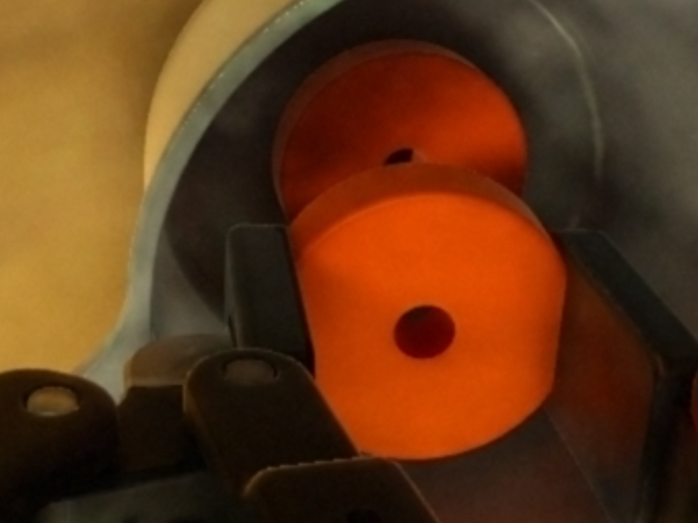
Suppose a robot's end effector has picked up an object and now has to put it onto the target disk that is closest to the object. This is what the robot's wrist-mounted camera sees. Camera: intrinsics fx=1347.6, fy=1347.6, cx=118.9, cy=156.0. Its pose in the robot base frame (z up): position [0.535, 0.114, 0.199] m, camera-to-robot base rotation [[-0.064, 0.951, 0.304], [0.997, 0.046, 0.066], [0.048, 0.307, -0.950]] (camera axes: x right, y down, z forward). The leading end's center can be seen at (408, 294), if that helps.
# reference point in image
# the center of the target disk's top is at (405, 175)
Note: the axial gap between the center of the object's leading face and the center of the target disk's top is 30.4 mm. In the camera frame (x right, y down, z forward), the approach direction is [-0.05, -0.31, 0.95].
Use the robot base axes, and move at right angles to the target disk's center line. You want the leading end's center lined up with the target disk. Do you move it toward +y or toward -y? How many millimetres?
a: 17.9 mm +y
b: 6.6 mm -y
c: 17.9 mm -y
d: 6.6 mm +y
d
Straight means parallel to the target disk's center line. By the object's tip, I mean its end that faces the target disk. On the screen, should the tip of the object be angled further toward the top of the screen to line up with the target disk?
No
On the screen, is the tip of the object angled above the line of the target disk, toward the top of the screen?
Yes
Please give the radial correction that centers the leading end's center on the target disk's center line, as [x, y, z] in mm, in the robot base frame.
[-6.0, 6.6, 0.0]
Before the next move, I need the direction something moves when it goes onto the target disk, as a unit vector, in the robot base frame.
[0.00, 0.00, -1.00]
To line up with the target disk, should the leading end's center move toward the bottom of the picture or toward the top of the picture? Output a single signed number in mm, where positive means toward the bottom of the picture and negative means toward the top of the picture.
-5.5
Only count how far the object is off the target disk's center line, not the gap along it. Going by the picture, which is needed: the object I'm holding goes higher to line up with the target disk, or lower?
higher
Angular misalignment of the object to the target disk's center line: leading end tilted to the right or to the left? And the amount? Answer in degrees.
4 degrees right
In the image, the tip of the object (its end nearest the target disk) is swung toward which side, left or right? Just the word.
right
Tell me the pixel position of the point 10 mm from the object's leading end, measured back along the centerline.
(423, 333)
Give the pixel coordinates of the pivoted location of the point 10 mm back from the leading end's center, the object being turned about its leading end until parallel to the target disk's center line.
(429, 327)
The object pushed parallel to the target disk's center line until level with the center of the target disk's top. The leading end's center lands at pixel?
(356, 211)
